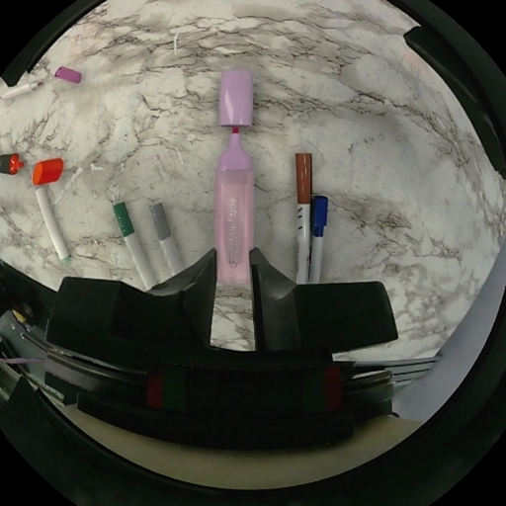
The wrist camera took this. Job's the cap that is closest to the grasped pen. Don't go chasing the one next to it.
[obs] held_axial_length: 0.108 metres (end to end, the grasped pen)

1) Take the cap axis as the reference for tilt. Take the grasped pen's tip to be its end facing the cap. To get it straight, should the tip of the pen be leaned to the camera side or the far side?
Lean it 13° to the camera side.

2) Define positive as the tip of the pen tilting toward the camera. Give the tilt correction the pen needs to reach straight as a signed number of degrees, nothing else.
13
